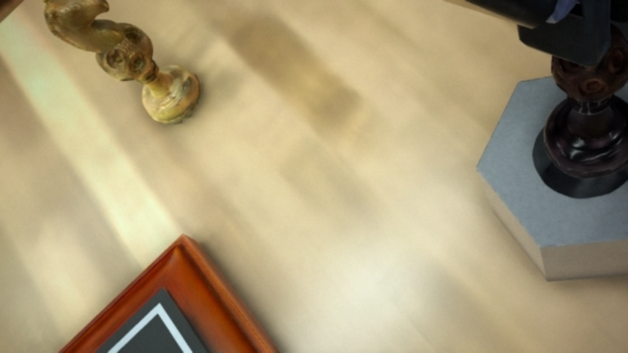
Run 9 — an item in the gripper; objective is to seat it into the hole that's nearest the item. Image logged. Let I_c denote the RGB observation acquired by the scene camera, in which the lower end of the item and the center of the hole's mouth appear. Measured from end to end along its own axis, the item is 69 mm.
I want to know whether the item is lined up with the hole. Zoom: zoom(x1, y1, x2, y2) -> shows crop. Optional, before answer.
zoom(438, 20, 628, 210)
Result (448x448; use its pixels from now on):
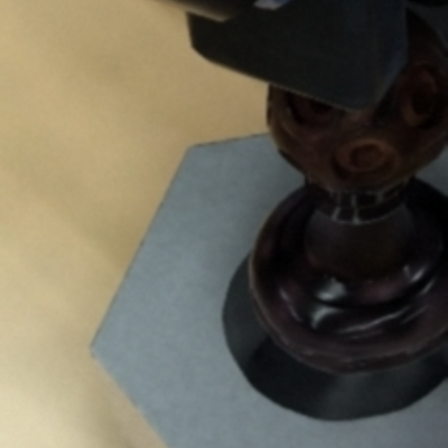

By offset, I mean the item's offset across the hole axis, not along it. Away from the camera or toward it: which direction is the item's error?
Away from the camera.

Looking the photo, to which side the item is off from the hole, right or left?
Right

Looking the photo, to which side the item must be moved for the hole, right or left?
Left

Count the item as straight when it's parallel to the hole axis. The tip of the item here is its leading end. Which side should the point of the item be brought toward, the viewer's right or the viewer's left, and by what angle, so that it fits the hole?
The viewer's left, 2°

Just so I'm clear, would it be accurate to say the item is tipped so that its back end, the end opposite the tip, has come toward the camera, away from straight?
No

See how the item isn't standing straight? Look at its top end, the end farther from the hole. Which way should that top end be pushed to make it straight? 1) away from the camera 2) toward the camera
2
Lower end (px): (361, 288)
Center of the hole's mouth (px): (343, 313)
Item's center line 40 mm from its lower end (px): (353, 114)
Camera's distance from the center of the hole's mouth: 23.8 cm
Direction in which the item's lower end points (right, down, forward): [0.35, 0.46, 0.81]
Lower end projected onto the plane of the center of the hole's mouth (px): (361, 293)
